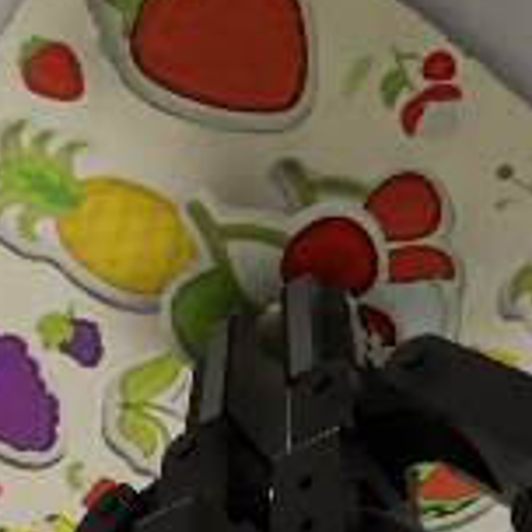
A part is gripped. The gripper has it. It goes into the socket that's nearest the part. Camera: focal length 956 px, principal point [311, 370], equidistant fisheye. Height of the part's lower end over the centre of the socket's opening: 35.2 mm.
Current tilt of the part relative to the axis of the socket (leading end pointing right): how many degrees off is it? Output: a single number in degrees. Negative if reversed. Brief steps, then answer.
Leading end at [284, 322]
10 mm back along its center line: [283, 344]
If it were straight, that would be at [285, 346]
The difference has a component of 1.5 px left
At about 4.46 px/mm, that's 1.5 / 4.46 = 0.3 mm
Its back end leans asin(0.3 / 10) = 2° that way, so its leading end points right
Final answer: 2
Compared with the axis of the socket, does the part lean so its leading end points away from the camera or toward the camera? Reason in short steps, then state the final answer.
Leading end at [284, 322]
10 mm back along its center line: [283, 344]
If it were straight, that would be at [285, 346]
The difference has a component of 2.4 px toward the camera
At about 3.65 px/mm, that's 2.4 / 3.65 = 0.7 mm
Its back end leans asin(0.7 / 10) = 4° that way, so its leading end points away from the camera
Final answer: Away
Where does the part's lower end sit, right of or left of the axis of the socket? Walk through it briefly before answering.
Leading end at [284, 322], socket at [360, 273]
Gap along the axis ≈ 35.2 mm
Pushed straight in, it lands at [283, 247]
Its miss has a component of 75.3 px left
Scale that way ≈ 3.76 px/mm
Offset = 75.3 / 3.76 = 20.0 mm
Final answer: Left
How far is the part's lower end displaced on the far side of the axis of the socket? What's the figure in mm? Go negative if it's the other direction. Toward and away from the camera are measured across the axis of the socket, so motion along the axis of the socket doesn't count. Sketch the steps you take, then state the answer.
Leading end at [284, 322], socket at [360, 273]
Gap along the axis ≈ 35.2 mm
Pushed straight in, it lands at [283, 247]
Its miss has a component of 32.7 px toward the camera
Scale that way ≈ 3.24 px/mm
Offset = 32.7 / 3.24 = 10.1 mm
Final answer: -10.1
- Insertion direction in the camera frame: [-0.04, -0.60, 0.80]
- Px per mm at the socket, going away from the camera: 3.2
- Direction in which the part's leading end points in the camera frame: [0.00, -0.55, 0.84]
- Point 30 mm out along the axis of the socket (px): [370, 336]
